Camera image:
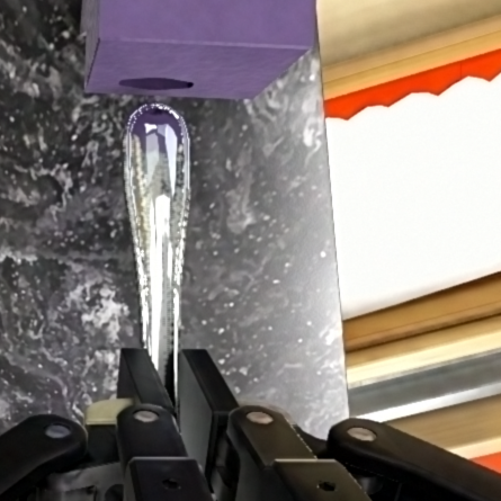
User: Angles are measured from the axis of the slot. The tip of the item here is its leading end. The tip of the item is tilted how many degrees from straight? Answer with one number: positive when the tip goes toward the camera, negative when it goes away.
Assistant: -18°

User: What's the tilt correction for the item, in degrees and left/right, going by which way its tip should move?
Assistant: 4° right

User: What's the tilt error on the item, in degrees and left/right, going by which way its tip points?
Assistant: 4° left
